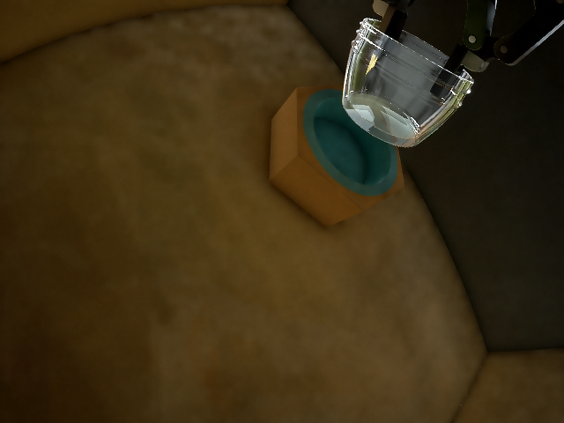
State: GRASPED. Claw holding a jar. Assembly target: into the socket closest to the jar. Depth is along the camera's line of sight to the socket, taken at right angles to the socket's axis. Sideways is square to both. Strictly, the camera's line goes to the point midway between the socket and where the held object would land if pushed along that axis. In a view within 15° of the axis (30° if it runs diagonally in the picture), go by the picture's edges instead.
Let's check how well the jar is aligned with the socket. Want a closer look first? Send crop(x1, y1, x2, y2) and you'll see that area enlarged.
crop(210, 0, 470, 260)
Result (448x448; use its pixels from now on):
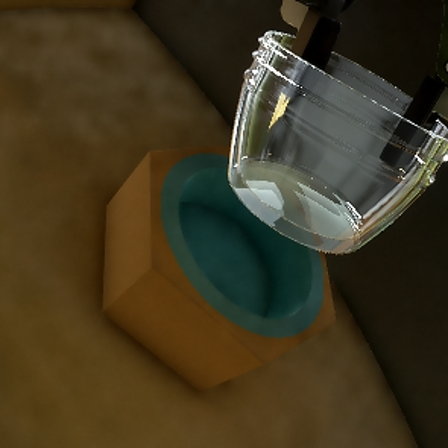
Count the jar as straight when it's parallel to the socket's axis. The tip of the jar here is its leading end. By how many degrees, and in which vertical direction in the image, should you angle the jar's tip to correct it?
20° up
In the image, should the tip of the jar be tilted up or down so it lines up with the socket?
up
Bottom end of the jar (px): (294, 206)
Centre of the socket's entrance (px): (251, 238)
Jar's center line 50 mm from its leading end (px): (348, 110)
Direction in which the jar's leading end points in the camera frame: [-0.26, 0.59, 0.77]
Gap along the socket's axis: 29.3 mm
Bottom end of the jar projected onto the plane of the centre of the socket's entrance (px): (253, 236)
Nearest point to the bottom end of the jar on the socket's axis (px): (293, 207)
